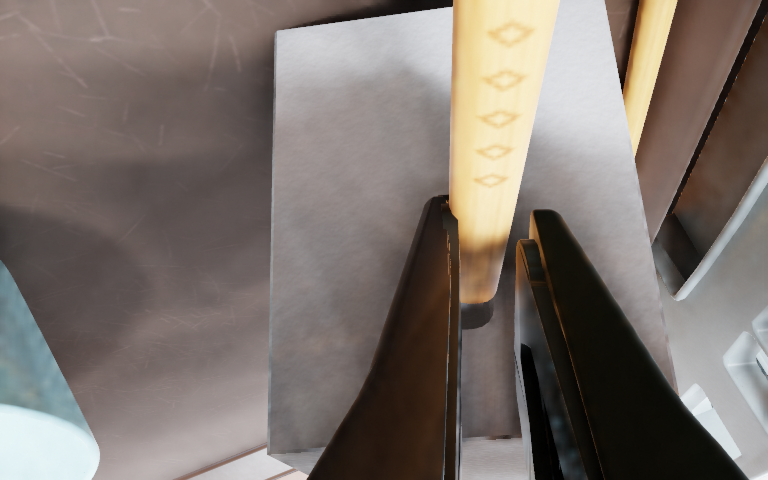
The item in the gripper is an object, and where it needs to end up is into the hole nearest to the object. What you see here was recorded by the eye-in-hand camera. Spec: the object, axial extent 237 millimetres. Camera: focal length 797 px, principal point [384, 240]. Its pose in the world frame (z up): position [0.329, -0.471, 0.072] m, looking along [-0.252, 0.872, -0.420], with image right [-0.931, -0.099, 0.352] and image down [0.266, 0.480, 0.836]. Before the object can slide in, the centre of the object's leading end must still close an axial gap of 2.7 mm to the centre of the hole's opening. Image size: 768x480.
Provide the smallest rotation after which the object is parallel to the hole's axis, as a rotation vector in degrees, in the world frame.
[2, 1, 5]
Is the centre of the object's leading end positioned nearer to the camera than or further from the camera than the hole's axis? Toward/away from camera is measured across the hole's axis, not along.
further
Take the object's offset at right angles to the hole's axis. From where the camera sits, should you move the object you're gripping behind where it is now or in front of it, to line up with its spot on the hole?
In front
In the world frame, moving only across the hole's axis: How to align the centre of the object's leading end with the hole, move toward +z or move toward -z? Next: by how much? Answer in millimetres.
+z, 1.5 mm
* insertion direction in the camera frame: [0.16, 0.39, 0.91]
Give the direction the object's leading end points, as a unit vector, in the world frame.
[-0.19, 0.98, -0.04]
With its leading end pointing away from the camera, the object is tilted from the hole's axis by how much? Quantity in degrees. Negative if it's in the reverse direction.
1
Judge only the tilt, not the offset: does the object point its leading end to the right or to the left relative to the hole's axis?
left
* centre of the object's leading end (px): [472, 283]
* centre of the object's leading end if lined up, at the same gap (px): [465, 296]
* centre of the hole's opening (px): [466, 302]
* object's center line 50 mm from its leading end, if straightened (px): [439, 89]
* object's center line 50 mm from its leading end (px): [495, 89]
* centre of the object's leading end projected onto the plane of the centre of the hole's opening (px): [473, 289]
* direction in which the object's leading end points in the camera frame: [0.06, 0.39, 0.92]
